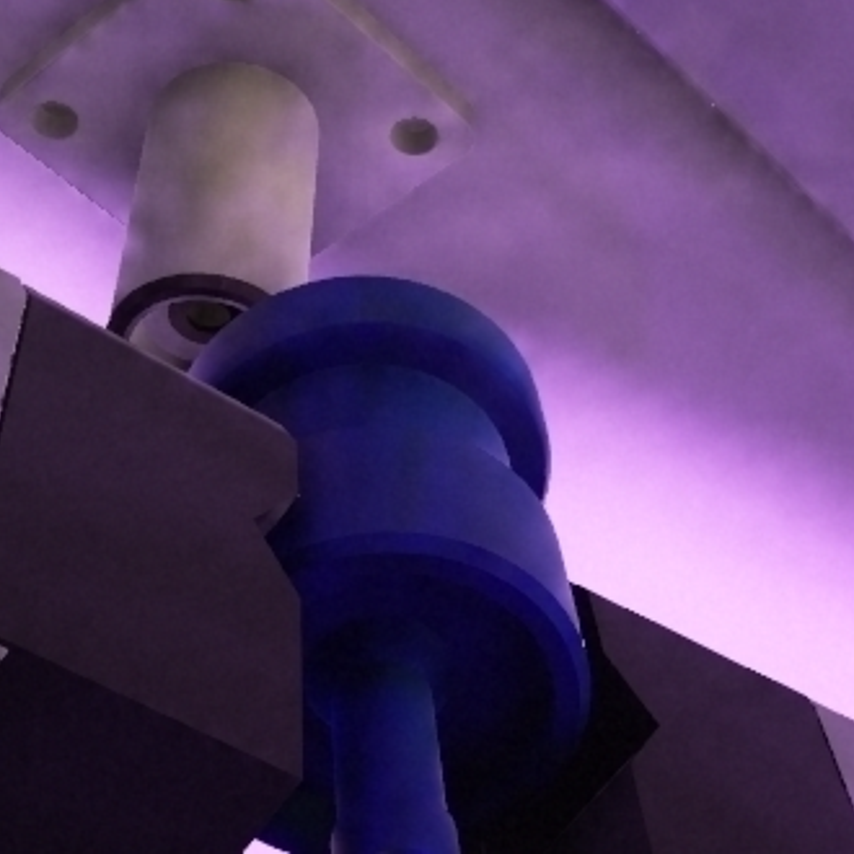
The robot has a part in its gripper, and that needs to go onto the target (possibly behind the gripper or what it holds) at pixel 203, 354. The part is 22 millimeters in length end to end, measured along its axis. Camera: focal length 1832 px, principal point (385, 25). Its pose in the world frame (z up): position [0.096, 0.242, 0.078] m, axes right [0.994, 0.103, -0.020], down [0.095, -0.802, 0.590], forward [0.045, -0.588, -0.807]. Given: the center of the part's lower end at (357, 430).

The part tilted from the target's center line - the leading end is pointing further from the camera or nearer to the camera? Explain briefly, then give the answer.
Leading end at (357, 430)
10 mm back along its center line: (373, 609)
If it were straight, that would be at (347, 664)
The difference has a component of 47.9 px nearer to the camera
At about 18.82 px/mm, that's 47.9 / 18.82 = 2.5 mm
Its rear end leans asin(2.5 / 10) = 14° that way, so its leading end points further from the camera
Final answer: further
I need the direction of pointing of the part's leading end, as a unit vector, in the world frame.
[-0.06, -0.25, -0.97]
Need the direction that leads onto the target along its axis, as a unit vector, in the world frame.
[0.00, 0.00, -1.00]
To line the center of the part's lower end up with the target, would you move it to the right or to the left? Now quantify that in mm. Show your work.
Leading end at (357, 430), target at (203, 354)
Gap along the axis ≈ 7.8 mm
Pushed straight on, it lands at (363, 283)
Its miss has a component of 152.7 px to the right
Scale that way ≈ 24.16 px/mm
Offset = 152.7 / 24.16 = 6.3 mm
Final answer: left, 6.3 mm
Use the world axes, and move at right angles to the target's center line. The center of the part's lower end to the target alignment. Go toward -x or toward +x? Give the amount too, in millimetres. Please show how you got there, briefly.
Move to the right ≈ -6.3 mm, along [1.00, 0.01, 0.00]
Move further from the camera ≈ 4.9 mm, along [0.01, -1.00, 0.00]
x: -6.3 × 1.0 + 4.9 × 0.01 = -6.3 mm
Final answer: -x, 6.3 mm
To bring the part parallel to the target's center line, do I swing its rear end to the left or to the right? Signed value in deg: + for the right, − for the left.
-4
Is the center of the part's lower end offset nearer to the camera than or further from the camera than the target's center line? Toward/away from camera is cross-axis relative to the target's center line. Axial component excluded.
nearer
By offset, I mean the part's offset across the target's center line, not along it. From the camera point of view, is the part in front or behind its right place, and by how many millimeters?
In front, 4.9 mm
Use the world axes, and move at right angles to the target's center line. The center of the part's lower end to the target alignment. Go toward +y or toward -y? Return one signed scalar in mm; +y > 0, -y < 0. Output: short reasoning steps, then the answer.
Move to the right ≈ -6.3 mm, along [1.00, 0.01, 0.00]
Move further from the camera ≈ 4.9 mm, along [0.01, -1.00, 0.00]
y: -6.3 × 0.01 + 4.9 × -1.0 = -5.0 mm
Final answer: -5.0
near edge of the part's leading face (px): (371, 268)
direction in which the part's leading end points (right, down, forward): [-0.07, -0.37, 0.93]
